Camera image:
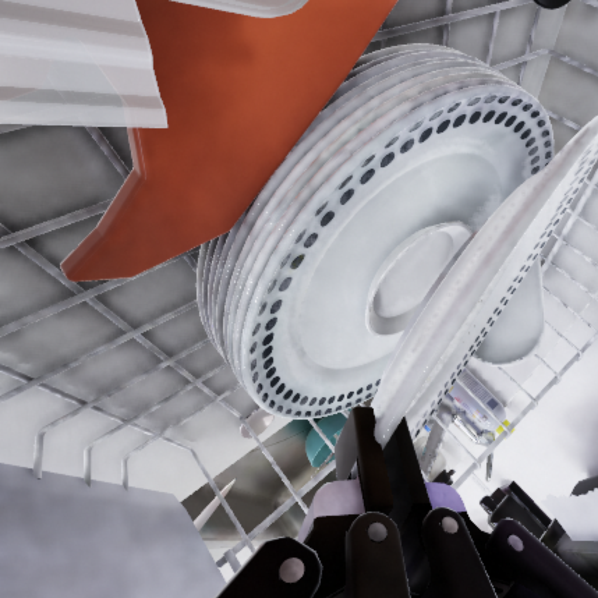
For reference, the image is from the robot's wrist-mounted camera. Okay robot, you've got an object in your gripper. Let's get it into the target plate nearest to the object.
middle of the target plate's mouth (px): (428, 291)
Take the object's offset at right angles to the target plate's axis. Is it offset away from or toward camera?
Toward
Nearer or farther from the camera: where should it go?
farther
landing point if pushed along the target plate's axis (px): (416, 284)
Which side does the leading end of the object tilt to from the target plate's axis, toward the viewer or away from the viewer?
toward
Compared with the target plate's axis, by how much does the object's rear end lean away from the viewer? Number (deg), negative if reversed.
10
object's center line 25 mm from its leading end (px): (477, 332)
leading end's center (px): (445, 311)
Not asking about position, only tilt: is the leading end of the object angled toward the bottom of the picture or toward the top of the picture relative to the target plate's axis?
down
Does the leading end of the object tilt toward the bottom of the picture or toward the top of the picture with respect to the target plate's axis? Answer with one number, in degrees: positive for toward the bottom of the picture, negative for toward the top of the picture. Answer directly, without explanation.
9
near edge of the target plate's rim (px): (328, 197)
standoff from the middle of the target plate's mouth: 28.5 mm
